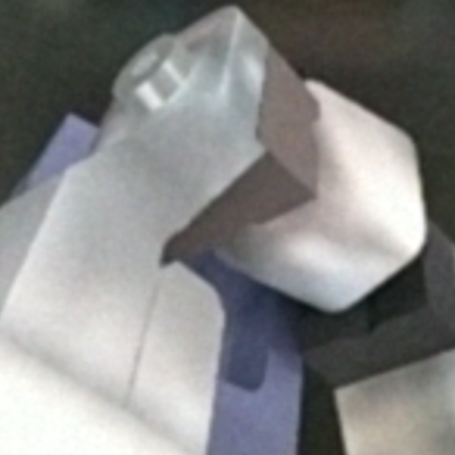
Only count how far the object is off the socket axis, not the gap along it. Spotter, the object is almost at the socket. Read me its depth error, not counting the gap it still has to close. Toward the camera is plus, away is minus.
-2.2 mm
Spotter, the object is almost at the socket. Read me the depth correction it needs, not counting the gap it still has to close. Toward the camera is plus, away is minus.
+2.2 mm
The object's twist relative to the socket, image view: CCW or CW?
CCW
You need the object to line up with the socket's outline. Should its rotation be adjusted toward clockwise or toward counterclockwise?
It should be adjusted toward clockwise.
